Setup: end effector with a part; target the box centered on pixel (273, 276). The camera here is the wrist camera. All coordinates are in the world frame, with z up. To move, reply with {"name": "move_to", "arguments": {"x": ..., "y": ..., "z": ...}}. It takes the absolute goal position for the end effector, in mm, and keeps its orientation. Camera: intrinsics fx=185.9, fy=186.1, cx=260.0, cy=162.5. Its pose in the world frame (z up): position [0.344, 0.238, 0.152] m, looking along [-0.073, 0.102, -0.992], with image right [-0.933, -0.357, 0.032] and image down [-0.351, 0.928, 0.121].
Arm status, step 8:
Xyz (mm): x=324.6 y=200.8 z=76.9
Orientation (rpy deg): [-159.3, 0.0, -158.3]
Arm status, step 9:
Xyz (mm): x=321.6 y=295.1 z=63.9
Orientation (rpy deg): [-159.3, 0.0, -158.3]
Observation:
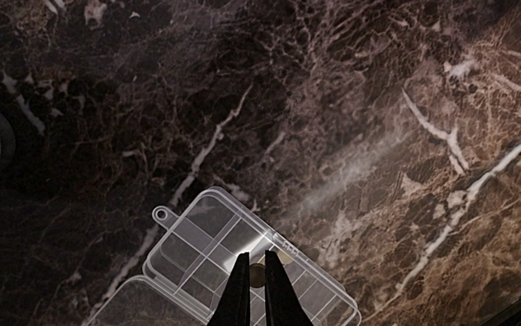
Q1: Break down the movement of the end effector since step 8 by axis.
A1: x=-3.0 y=94.3 z=-13.0
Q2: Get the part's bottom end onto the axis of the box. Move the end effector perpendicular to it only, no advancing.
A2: {"name": "move_to", "arguments": {"x": 308.8, "y": 301.2, "z": 63.9}}
